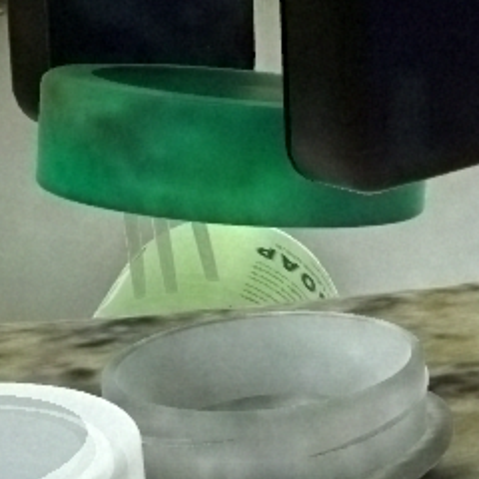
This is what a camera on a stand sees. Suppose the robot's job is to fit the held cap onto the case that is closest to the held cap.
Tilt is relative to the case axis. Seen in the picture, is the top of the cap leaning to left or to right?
right
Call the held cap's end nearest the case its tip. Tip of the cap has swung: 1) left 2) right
1
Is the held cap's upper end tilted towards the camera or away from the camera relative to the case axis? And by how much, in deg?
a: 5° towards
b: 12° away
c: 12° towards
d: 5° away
d
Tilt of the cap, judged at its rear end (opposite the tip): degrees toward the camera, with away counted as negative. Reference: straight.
-5°
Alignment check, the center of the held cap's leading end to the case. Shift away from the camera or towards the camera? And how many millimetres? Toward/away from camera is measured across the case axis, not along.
Away, 2.0 mm
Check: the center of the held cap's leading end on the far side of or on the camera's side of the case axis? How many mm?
Camera's side, 2.0 mm
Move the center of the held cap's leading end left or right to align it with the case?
Right
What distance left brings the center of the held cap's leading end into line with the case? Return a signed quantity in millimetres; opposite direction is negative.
-1.4
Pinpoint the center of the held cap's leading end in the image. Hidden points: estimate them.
(234, 195)
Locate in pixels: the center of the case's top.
(265, 358)
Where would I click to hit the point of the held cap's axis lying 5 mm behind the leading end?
(239, 134)
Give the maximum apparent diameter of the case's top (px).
324 px
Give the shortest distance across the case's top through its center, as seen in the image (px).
102 px
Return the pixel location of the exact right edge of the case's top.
(425, 344)
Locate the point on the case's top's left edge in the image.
(98, 373)
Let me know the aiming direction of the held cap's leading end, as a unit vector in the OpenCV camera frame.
[-0.11, 0.98, 0.15]
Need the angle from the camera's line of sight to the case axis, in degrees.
71°
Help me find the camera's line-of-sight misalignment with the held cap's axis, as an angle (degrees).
81°
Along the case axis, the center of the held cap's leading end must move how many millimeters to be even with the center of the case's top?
15.0 mm
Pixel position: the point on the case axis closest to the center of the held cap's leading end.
(251, 188)
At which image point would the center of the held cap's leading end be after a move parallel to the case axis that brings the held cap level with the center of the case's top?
(248, 367)
